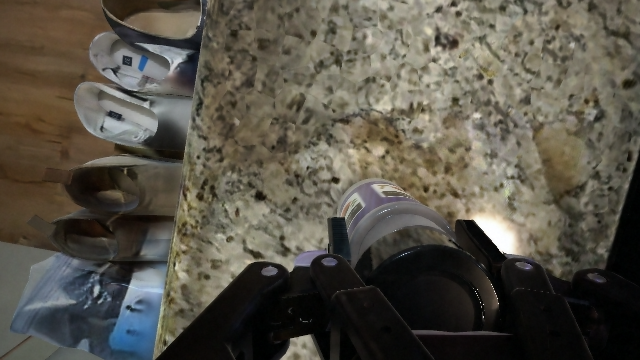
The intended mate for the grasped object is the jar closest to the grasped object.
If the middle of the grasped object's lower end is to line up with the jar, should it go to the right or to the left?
right
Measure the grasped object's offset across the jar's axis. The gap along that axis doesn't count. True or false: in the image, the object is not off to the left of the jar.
False
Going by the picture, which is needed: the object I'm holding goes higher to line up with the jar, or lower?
higher
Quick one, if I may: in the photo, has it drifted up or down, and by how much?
Down, 2.5 mm
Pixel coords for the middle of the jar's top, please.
(416, 276)
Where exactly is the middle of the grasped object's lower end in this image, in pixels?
(412, 290)
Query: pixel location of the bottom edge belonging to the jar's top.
(414, 326)
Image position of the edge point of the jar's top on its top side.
(417, 224)
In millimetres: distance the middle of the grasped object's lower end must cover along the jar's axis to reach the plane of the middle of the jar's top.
6.7 mm
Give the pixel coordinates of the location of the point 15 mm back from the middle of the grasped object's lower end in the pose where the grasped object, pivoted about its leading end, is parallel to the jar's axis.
(424, 309)
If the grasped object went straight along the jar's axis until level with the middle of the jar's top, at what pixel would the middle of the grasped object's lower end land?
(408, 282)
